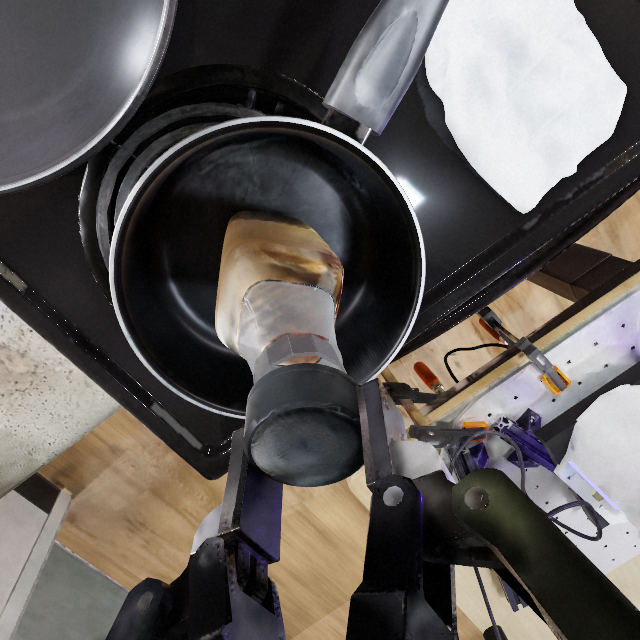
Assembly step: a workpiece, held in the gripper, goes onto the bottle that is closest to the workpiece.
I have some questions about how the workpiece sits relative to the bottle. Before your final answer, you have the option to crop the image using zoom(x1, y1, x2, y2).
zoom(220, 310, 410, 500)
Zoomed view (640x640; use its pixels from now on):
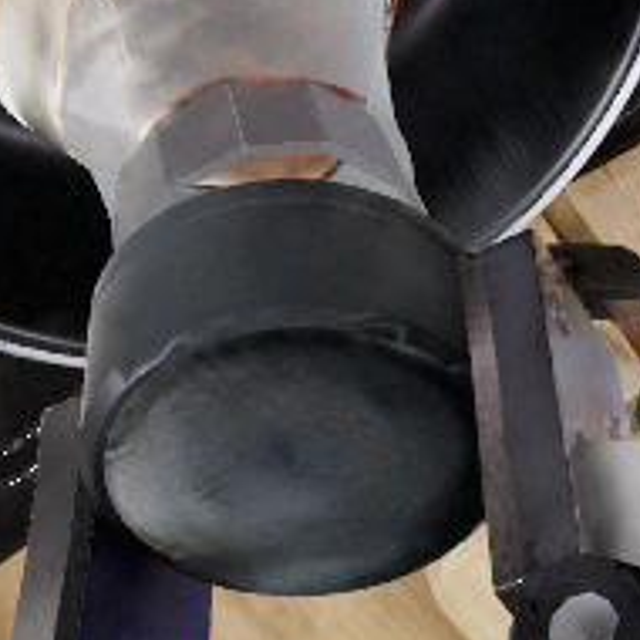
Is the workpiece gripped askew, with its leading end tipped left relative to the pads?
Yes
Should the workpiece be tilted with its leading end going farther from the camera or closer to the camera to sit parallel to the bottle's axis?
Farther
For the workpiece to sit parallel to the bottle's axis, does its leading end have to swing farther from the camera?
Yes
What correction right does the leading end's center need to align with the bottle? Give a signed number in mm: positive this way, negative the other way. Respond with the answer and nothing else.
0
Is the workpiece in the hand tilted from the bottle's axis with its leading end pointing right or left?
Right
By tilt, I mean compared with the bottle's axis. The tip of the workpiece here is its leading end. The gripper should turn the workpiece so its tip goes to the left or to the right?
So the tip goes to the left.
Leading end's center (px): x=292, y=322
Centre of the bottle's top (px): x=282, y=289
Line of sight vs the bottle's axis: 32.0°
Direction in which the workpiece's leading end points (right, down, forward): [-0.04, -0.55, 0.84]
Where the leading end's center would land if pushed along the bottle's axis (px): x=283, y=290
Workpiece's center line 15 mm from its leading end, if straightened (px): x=315, y=410
